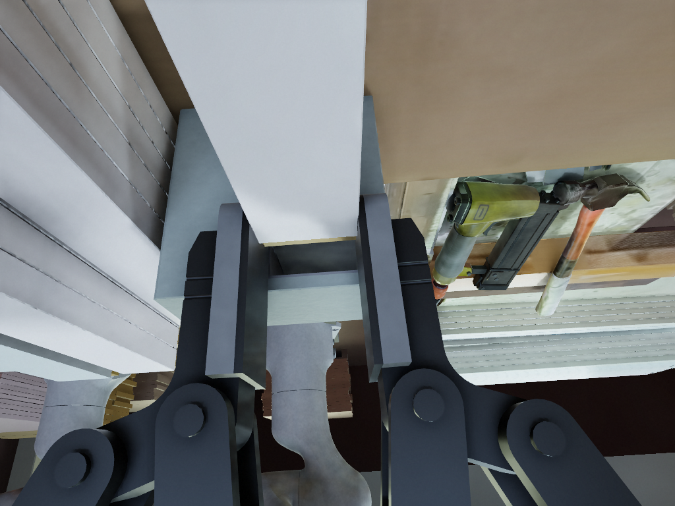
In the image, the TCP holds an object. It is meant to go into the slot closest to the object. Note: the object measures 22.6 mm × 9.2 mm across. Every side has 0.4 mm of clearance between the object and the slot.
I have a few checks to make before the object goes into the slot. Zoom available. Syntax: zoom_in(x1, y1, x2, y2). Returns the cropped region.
zoom_in(140, 0, 470, 330)
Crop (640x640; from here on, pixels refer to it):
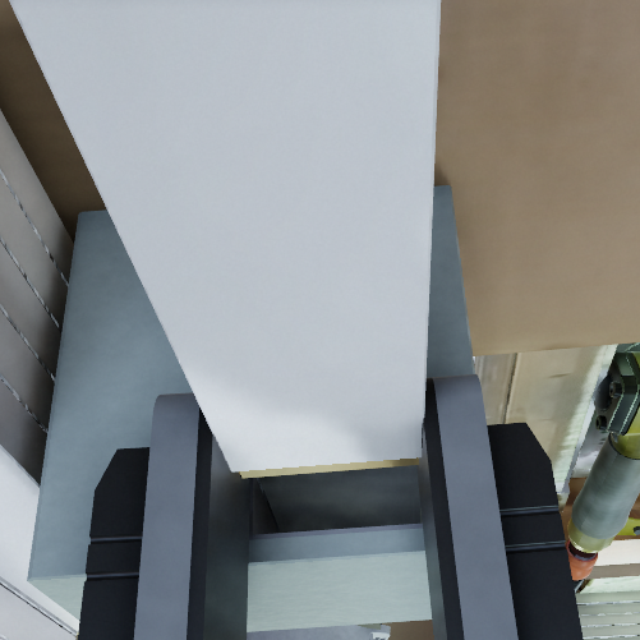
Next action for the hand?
Shift the object 1.7 mm toward the viewer. Then push it straight in.
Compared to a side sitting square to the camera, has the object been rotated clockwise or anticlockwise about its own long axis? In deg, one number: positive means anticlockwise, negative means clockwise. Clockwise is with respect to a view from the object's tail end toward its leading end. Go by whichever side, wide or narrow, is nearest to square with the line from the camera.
-7
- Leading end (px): (329, 455)
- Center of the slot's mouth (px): (339, 495)
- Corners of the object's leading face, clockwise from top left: (240, 445), (417, 431), (420, 465), (240, 479)
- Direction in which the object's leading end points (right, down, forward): [0.03, 0.40, 0.91]
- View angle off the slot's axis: 26°
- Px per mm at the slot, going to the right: 7.4
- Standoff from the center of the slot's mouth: 8.3 mm
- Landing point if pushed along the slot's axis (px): (335, 484)
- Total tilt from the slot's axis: 2°
